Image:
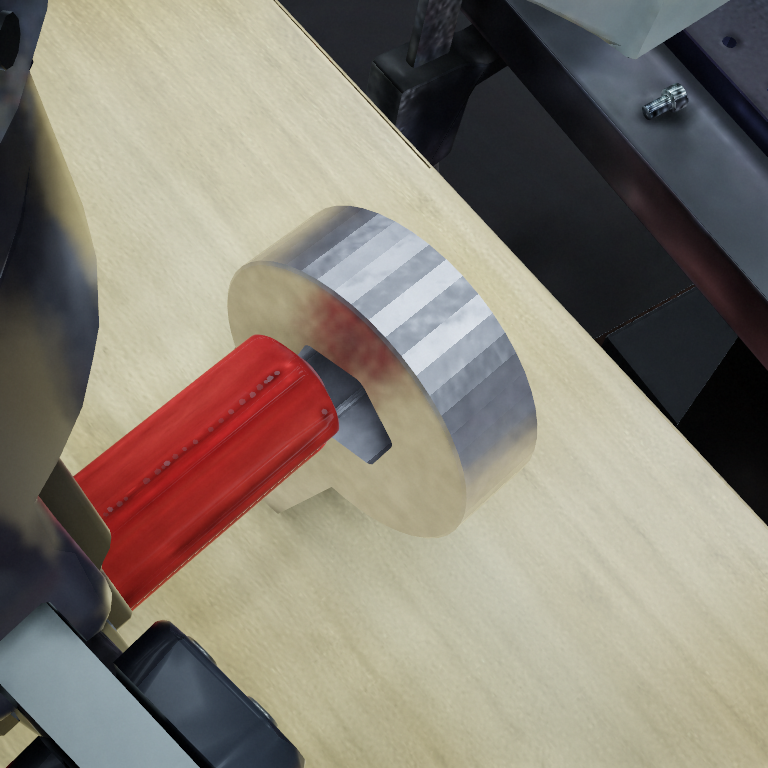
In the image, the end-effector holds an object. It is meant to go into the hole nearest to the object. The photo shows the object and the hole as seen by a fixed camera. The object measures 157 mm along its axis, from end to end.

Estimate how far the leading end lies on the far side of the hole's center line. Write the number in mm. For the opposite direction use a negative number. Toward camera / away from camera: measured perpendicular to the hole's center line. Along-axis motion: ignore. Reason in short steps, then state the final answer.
Leading end at [308, 375], hole at [339, 406]
Gap along the axis ≈ 2.9 mm
Pushed straight in, it lands at [318, 367]
Its miss has a component of 8.0 px towards the camera
Scale that way ≈ 2.0 px/mm
Offset = 8.0 / 2.0 = 4.0 mm
So: -4.0
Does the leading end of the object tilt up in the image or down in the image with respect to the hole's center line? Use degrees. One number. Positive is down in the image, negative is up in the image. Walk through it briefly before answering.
Leading end at [308, 375]
30 mm back along its center line: [196, 467]
If it were straight, that would be at [195, 463]
The difference has a component of 3.4 px down in the image
At about 5.18 px/mm, that's 3.4 / 5.18 = 0.7 mm
Its rear end leans asin(0.7 / 30) = 1° that way, so its leading end points up in the image
So: -1
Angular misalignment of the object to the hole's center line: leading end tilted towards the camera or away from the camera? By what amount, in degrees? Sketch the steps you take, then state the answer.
Leading end at [308, 375]
30 mm back along its center line: [196, 467]
If it were straight, that would be at [195, 463]
The difference has a component of 1.7 px away from the camera
At about 1.62 px/mm, that's 1.7 / 1.62 = 1.0 mm
Its rear end leans asin(1.0 / 30) = 2° that way, so its leading end points towards the camera
So: 2° towards
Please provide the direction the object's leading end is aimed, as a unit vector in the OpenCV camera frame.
[0.70, -0.59, 0.41]
